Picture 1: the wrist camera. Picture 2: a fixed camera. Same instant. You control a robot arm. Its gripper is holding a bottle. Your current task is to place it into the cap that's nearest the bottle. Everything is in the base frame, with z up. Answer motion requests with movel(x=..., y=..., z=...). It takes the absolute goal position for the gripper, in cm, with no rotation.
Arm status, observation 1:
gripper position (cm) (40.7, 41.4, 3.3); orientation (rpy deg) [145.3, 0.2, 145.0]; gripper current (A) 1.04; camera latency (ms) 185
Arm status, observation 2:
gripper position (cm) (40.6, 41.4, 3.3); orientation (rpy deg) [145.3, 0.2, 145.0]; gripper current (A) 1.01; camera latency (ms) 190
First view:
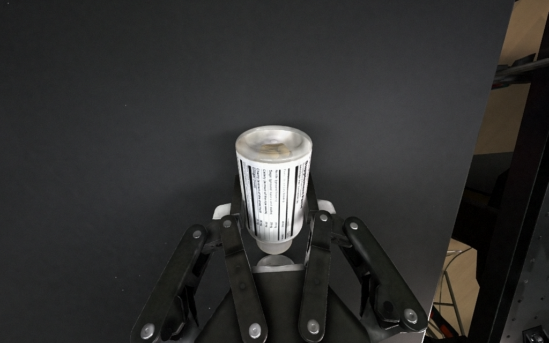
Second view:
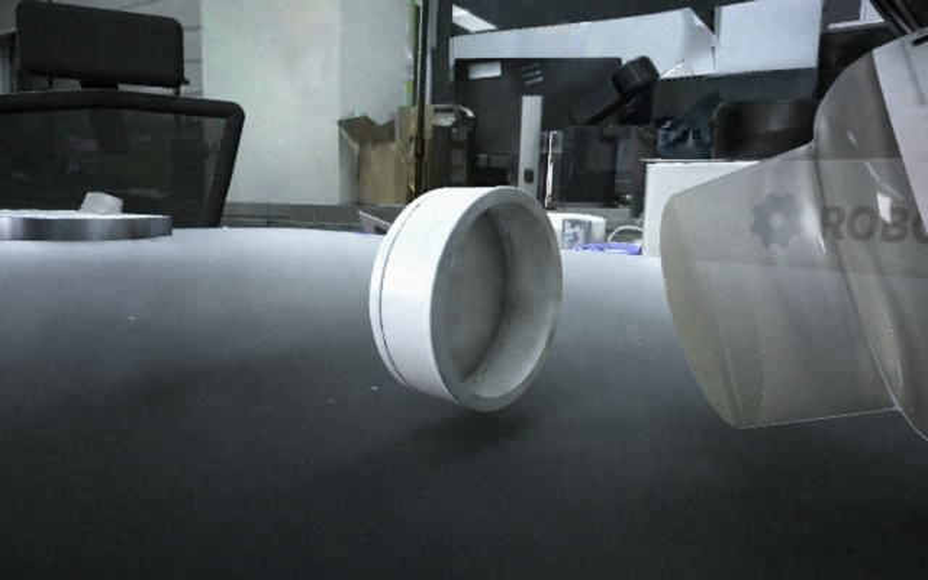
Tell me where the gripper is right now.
(40.6, 41.4, 3.3)
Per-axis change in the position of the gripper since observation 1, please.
(-0.1, 0.0, 0.0)
